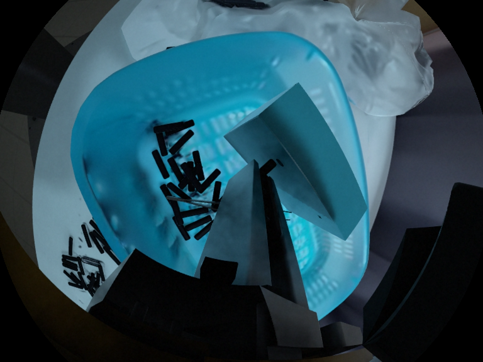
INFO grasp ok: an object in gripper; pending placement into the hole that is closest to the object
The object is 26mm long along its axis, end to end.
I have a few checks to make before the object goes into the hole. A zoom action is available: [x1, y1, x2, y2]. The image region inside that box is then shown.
[220, 100, 320, 200]
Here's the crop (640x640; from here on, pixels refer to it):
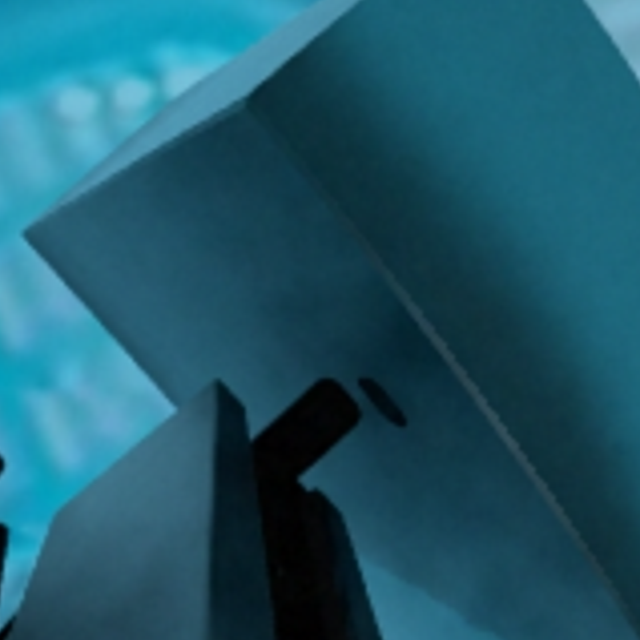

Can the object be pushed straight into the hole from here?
No. Tilt the object's tail end 4° to the right and 15° nearer to the camera, pivoting on its leading end. Shift the object 0.0028 m to the right. Then push it straight in.
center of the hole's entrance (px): [382, 402]
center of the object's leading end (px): [348, 392]
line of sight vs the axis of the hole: 70°
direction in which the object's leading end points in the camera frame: [0.73, -0.67, -0.15]
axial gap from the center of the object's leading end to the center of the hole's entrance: 0.0015 m
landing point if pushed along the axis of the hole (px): [359, 381]
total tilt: 15°
